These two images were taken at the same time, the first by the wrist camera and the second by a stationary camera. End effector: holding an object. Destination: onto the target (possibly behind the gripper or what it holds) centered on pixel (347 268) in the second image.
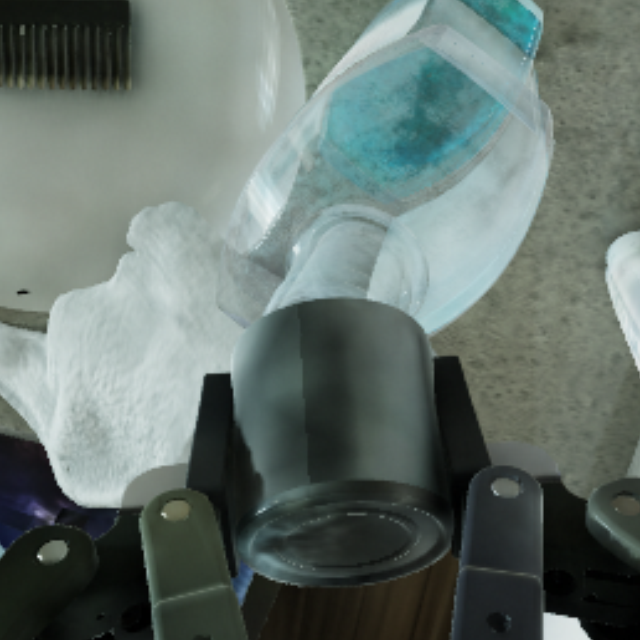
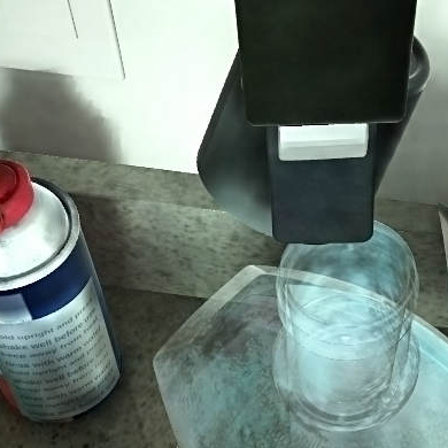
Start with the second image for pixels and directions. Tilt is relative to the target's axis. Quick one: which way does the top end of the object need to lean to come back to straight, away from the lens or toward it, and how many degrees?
Toward the lens, 14°

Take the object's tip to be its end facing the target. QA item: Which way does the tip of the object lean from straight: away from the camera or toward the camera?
The tip leans 14° toward the camera.

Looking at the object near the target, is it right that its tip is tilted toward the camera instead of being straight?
Yes

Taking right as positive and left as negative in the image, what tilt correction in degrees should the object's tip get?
22°

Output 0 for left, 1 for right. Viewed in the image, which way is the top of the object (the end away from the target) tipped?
1

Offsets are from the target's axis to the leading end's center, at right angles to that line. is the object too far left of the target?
yes

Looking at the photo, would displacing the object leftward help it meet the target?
No

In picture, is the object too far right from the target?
No

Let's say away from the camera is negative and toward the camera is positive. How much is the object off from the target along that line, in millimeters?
-7 mm

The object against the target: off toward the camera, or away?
away
